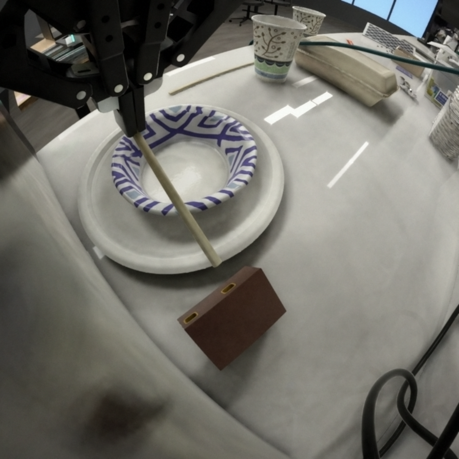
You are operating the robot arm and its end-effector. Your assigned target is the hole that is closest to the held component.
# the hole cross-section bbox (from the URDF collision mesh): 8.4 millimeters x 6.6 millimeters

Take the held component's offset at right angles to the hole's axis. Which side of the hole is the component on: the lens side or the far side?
the far side
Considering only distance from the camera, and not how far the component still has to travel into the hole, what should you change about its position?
Move it closer to the camera
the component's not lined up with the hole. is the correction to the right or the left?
to the left
